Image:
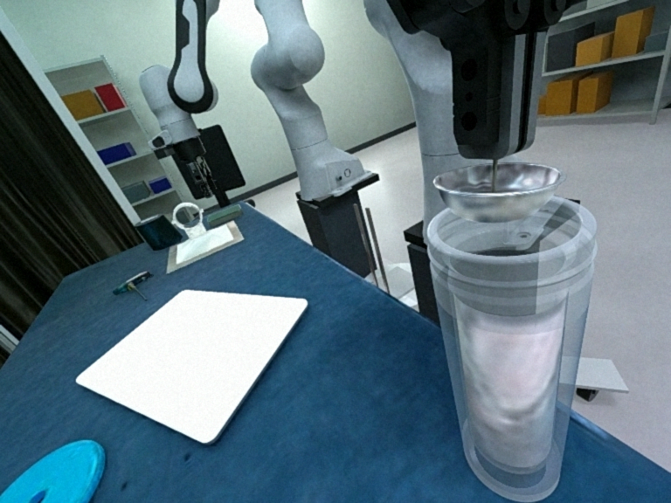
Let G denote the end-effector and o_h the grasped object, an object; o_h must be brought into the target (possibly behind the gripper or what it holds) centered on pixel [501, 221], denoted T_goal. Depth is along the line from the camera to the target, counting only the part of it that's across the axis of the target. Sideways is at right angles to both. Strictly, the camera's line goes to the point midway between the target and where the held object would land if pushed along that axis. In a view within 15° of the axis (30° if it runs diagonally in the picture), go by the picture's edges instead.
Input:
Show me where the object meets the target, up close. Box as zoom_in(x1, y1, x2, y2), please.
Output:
zoom_in(330, 50, 650, 370)
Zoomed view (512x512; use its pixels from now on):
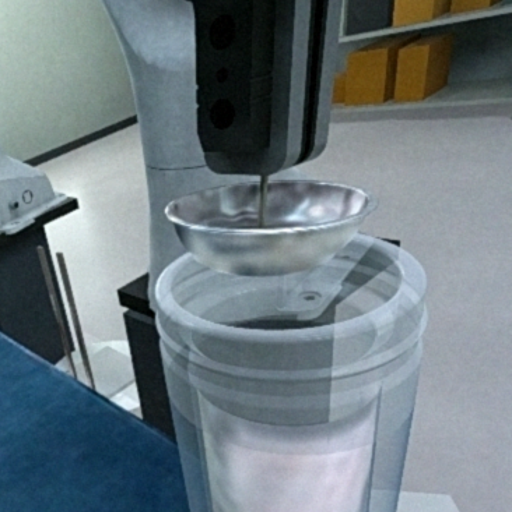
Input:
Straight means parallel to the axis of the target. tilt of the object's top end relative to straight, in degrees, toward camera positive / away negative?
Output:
-5°
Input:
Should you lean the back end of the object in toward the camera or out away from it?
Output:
toward
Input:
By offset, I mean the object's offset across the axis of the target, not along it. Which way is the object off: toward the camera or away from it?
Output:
Away from the camera, 1.2 mm.
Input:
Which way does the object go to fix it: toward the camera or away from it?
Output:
Toward the camera, 1.2 mm.
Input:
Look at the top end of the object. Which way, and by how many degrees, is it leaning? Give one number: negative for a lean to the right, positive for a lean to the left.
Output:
-5°
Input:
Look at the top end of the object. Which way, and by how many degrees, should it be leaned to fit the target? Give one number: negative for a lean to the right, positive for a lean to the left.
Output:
+5°
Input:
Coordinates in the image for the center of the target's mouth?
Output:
[274, 273]
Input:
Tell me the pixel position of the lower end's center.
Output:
[258, 256]
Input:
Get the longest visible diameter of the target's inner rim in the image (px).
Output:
232
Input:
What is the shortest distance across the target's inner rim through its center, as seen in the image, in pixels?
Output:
95
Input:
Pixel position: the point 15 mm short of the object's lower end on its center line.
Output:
[262, 201]
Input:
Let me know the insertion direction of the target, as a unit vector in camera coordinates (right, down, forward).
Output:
[0.27, 0.84, 0.47]
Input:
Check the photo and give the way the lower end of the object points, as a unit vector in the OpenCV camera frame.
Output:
[0.16, 0.88, 0.44]
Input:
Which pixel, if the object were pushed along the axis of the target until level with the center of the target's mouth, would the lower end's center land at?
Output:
[259, 272]
